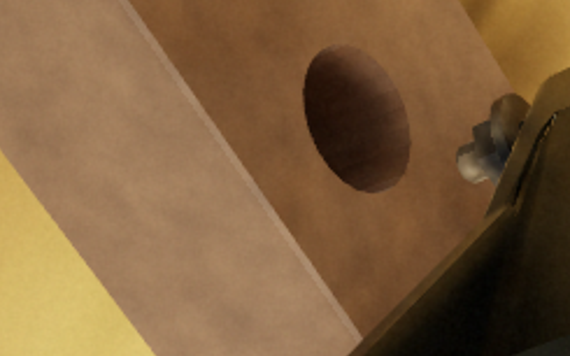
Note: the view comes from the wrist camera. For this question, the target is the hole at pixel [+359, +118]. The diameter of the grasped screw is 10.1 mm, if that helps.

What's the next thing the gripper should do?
Swing the grasped screw's back end 2° down in the image and 9° toward the camera, pivoting on its leading end. Shift the grasped screw 8.3 mm up in the image and 6.0 mm toward the camera. Then slide it straight in.
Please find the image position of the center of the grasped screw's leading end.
(464, 165)
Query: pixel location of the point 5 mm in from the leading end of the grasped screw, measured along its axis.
(505, 149)
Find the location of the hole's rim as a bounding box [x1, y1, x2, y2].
[303, 44, 410, 193]
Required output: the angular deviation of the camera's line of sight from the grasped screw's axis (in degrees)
63°
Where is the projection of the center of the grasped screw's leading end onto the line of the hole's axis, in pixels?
(403, 100)
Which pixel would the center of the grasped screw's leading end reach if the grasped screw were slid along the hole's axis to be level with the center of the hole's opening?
(420, 181)
